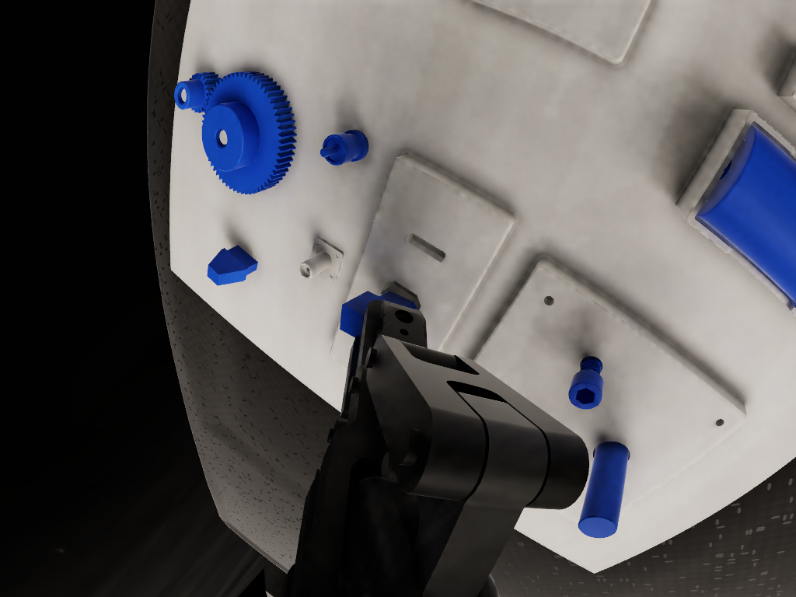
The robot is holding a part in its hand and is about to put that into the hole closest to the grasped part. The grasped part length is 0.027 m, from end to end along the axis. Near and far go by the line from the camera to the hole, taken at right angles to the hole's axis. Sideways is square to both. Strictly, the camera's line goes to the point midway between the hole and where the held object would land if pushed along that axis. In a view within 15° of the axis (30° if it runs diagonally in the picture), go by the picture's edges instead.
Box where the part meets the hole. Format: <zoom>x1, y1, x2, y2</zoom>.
<zoom>340, 240, 450, 350</zoom>
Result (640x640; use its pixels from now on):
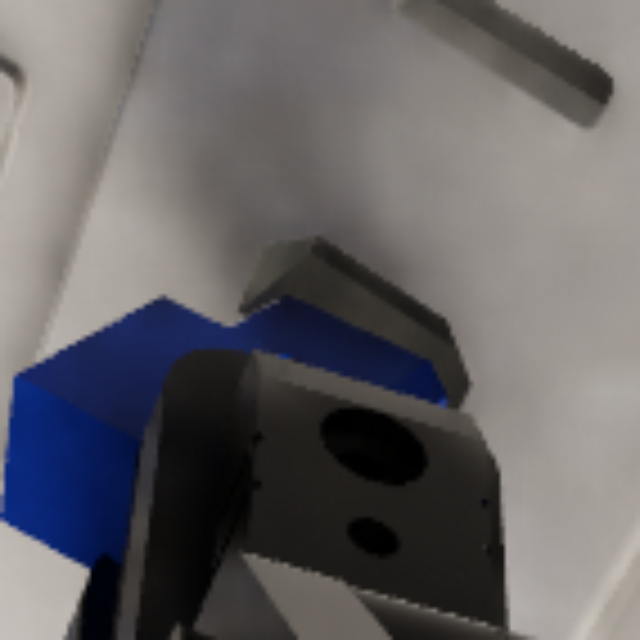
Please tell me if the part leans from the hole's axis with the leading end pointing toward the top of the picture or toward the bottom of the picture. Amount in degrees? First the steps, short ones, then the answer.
Leading end at [349, 372]
20 mm back along its center line: [188, 475]
If it were straight, that would be at [206, 504]
The difference has a component of 33.8 px toward the top of the picture
At about 14.85 px/mm, that's 33.8 / 14.85 = 2.3 mm
Its rear end leans asin(2.3 / 20) = 7° that way, so its leading end points toward the bottom of the picture
=> Down, 7°
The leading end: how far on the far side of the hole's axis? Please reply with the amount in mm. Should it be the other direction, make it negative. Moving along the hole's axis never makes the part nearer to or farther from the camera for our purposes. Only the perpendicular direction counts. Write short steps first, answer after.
Leading end at [349, 372], hole at [358, 330]
Gap along the axis ≈ 1.5 mm
Pushed straight in, it lands at [359, 363]
Its miss has a component of 21.7 px to the far side
Scale that way ≈ 10.32 px/mm
Offset = 21.7 / 10.32 = 2.1 mm
=> 2.1
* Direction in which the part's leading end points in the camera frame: [0.55, -0.34, 0.77]
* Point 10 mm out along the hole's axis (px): [290, 392]
